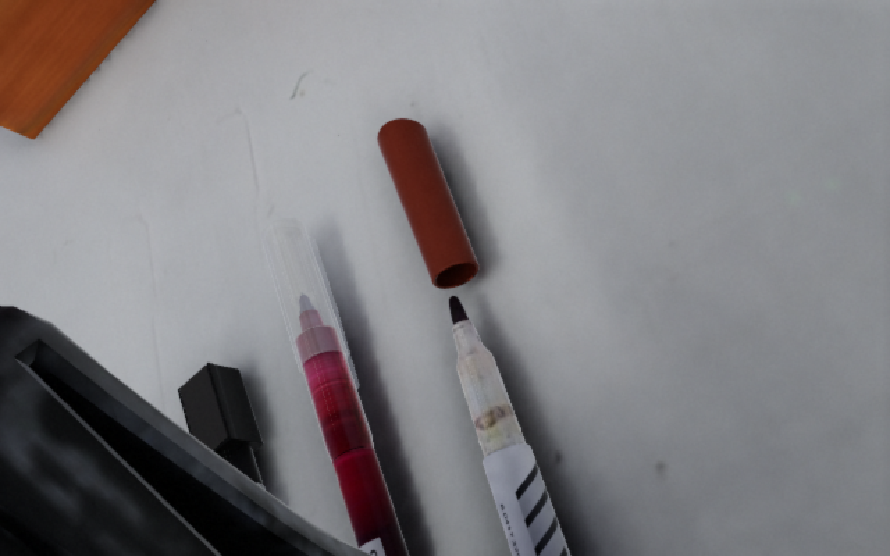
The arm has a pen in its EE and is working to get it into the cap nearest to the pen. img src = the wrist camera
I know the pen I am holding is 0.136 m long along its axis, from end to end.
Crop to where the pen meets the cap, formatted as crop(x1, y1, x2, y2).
crop(360, 210, 550, 400)
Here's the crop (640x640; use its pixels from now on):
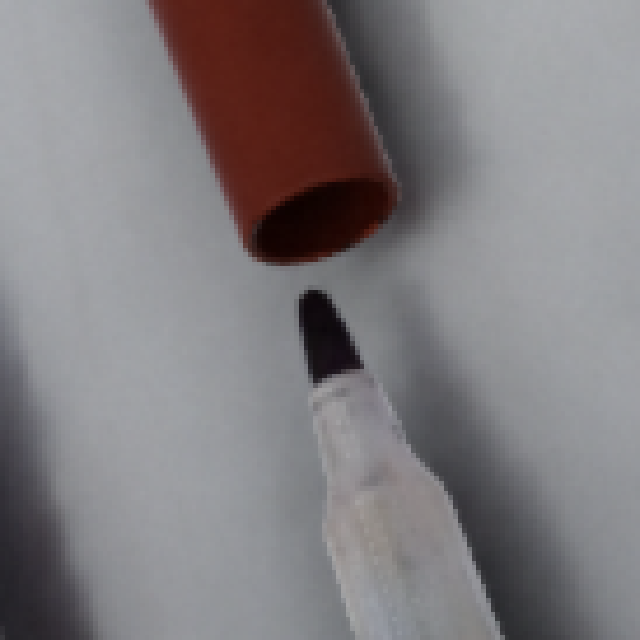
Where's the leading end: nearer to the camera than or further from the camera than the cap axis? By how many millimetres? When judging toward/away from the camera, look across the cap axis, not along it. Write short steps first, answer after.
Leading end at (309, 291), cap at (322, 222)
Gap along the axis ≈ 3.5 mm
Pushed straight in, it lands at (292, 246)
Its miss has a component of 11.3 px further from the camera
Scale that way ≈ 6.93 px/mm
Offset = 11.3 / 6.93 = 1.6 mm
=> Further, 1.6 mm
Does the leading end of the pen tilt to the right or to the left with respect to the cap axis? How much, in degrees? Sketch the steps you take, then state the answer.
Leading end at (309, 291)
20 mm back along its center line: (403, 567)
If it were straight, that would be at (414, 564)
The difference has a component of 10.6 px to the left
At about 16.23 px/mm, that's 10.6 / 16.23 = 0.7 mm
Its tail end leans asin(0.7 / 20) = 2° that way, so its leading end points to the right
=> Right, 2°
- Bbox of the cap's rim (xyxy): [256, 182, 389, 261]
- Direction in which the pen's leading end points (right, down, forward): [-0.29, -0.84, 0.46]
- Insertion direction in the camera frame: [-0.32, -0.83, 0.46]
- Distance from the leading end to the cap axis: 2.9 mm
